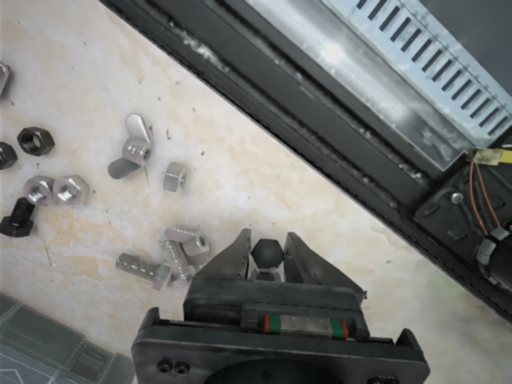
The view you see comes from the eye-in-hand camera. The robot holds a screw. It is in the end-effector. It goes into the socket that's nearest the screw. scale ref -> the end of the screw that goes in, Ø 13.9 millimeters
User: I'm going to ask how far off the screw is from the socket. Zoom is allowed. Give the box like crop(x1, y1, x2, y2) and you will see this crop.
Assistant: crop(220, 200, 320, 300)
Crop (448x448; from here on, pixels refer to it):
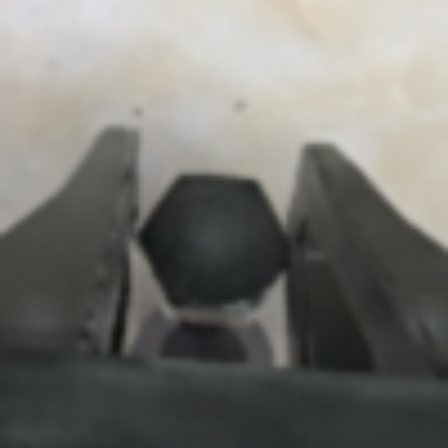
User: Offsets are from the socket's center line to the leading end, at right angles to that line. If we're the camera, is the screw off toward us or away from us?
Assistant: toward us
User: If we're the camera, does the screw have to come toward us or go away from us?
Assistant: away from us
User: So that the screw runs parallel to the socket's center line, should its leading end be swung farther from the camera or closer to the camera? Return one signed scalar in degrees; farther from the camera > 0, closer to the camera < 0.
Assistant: -14
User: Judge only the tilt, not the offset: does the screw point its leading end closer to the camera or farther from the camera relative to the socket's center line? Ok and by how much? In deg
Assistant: 14 degrees farther
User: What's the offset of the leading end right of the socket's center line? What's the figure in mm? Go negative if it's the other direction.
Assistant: -1.8
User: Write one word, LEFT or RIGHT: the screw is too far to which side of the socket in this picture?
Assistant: LEFT
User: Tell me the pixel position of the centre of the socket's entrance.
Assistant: x=203, y=359
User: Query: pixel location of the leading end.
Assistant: x=206, y=297
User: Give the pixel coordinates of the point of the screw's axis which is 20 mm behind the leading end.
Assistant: x=211, y=266
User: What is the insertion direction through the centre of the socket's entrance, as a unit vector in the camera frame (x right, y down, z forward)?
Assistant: [-0.07, 0.69, 0.72]
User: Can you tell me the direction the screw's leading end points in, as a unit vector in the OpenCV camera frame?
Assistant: [-0.02, 0.50, 0.87]
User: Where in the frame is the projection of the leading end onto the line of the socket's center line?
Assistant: x=218, y=287
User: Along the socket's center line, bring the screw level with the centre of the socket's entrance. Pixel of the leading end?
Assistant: x=192, y=369
